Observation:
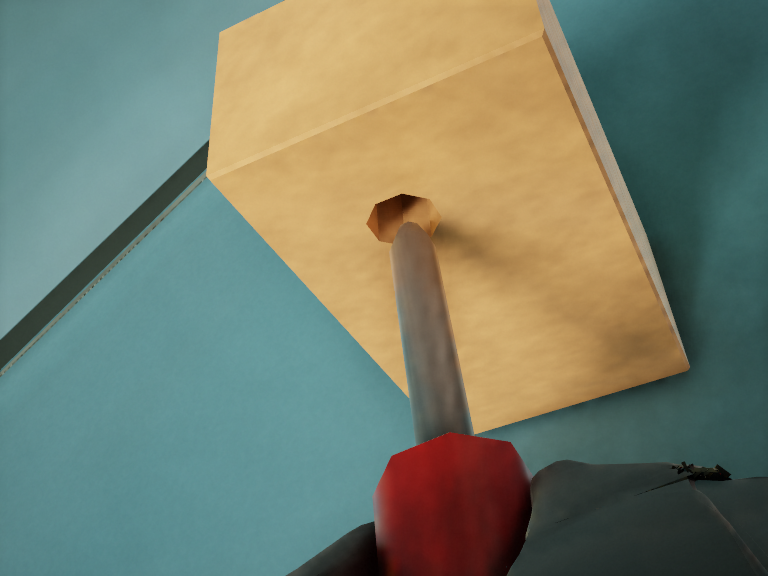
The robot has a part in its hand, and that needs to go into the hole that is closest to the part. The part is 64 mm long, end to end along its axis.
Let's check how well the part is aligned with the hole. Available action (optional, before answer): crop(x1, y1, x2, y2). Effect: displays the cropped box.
crop(250, 170, 600, 520)
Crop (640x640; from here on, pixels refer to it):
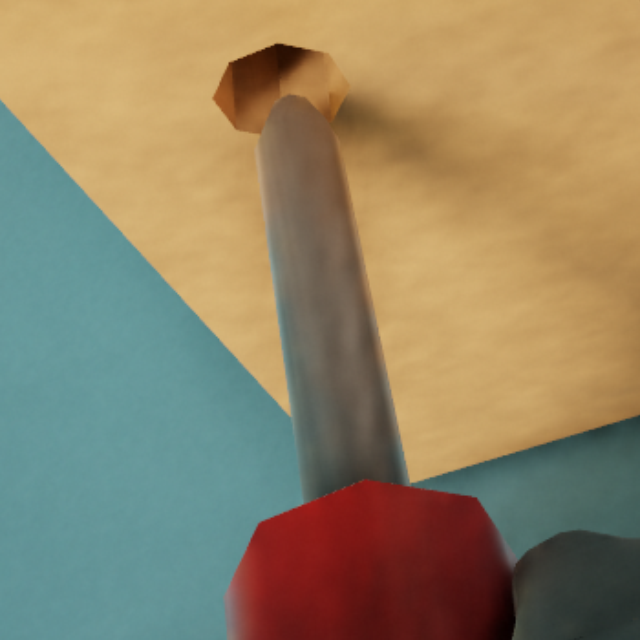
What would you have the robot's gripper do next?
Swing the part's rear end 2 degrees to the left and 11 degrees further from the camera, pivoting on its leading end. Then guide it straight in.
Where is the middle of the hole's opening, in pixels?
(281, 92)
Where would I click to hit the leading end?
(290, 108)
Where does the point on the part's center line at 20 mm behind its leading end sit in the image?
(326, 317)
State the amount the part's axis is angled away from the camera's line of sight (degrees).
36
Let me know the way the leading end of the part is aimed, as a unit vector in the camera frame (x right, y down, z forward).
[-0.08, -0.63, 0.77]
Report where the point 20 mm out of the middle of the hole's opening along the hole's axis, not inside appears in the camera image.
(306, 342)
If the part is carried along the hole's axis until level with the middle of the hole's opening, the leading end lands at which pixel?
(288, 92)
